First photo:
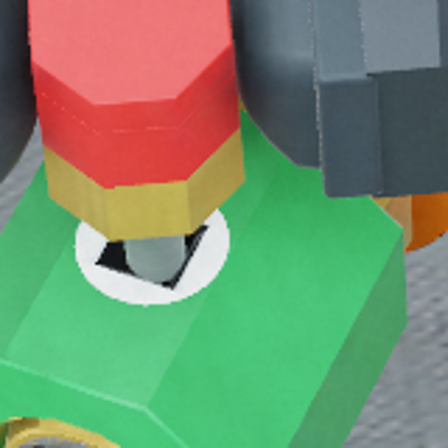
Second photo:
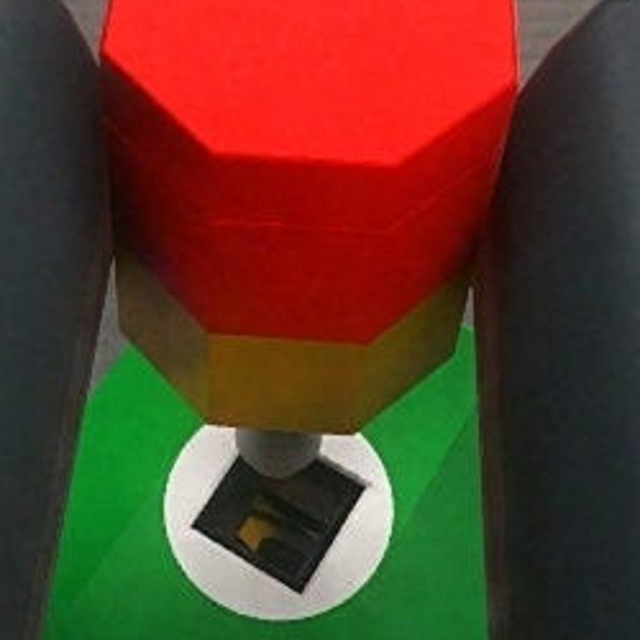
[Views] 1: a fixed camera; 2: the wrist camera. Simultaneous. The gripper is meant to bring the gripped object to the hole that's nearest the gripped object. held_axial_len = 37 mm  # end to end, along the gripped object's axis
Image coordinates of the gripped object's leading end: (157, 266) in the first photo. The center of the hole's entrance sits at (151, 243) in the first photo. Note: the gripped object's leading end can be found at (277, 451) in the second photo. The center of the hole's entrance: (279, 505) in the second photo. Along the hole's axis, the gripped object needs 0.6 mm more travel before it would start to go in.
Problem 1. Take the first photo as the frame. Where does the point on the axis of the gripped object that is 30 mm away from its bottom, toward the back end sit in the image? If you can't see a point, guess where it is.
(134, 66)
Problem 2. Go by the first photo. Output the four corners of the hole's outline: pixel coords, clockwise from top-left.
(132, 201), (204, 225), (170, 284), (99, 260)
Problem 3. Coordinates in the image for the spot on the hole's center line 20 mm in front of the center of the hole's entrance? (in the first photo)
(138, 94)
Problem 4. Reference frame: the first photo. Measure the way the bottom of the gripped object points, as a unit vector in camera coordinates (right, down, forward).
[0.07, 0.55, 0.83]
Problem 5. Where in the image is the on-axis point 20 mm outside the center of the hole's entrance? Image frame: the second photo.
(289, 346)
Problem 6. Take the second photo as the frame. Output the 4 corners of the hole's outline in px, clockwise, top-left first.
(261, 429), (359, 487), (298, 585), (198, 523)
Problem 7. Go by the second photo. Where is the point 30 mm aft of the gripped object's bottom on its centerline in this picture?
(304, 116)
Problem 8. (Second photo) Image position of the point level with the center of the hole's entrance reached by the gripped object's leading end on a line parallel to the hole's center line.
(276, 455)
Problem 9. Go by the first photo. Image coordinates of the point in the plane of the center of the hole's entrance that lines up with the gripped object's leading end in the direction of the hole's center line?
(157, 271)
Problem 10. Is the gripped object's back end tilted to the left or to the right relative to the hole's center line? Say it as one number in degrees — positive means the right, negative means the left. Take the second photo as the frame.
0.7
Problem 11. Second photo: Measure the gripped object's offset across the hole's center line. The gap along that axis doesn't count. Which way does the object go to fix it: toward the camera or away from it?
Toward the camera, 3.0 mm.
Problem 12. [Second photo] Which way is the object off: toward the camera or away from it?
Away from the camera, 3.0 mm.
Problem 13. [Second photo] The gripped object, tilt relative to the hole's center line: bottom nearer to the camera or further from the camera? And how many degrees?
nearer, 5.0°
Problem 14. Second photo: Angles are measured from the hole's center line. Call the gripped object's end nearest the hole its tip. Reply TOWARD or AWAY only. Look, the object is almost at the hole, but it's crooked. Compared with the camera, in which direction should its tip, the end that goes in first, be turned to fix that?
AWAY
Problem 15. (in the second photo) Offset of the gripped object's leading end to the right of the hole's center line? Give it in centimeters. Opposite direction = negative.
-0.03
